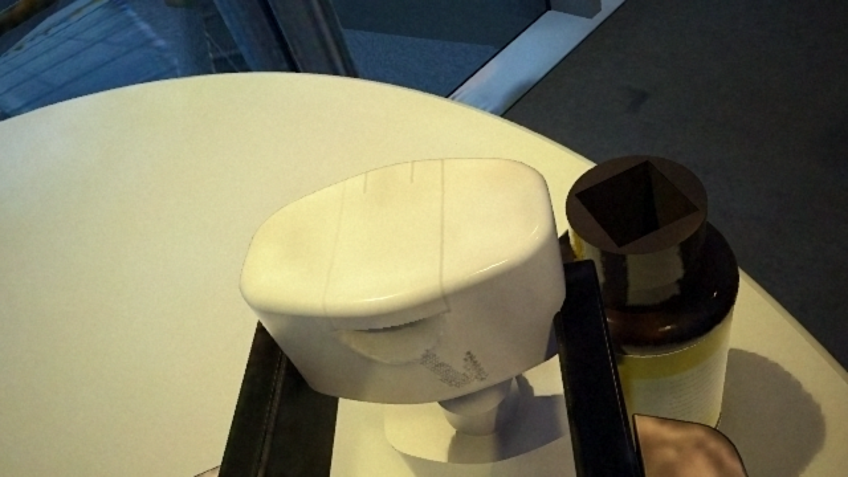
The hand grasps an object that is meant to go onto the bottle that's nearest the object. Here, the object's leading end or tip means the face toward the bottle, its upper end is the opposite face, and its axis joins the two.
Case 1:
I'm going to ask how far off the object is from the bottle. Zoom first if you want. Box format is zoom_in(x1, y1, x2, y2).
zoom_in(280, 107, 650, 477)
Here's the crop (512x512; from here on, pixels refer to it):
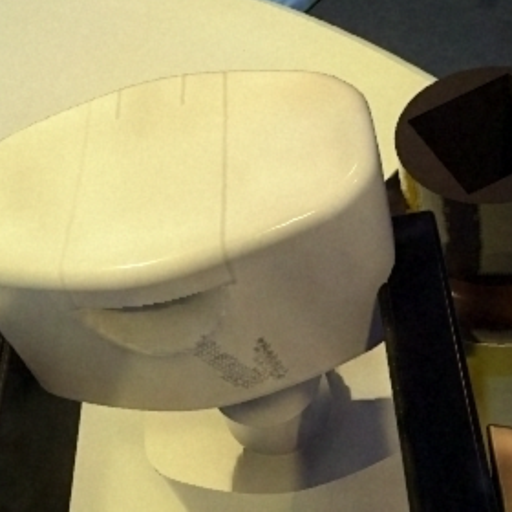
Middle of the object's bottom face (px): (209, 300)
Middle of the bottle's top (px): (263, 372)
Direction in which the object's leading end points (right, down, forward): [0.28, 0.70, 0.66]
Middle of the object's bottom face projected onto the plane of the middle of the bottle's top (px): (270, 432)
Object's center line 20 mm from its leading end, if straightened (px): (160, 195)
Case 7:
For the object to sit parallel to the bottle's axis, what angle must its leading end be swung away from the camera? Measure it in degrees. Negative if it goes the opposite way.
4
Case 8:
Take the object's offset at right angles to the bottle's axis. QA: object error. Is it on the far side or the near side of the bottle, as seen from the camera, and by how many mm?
Near side, 10 mm
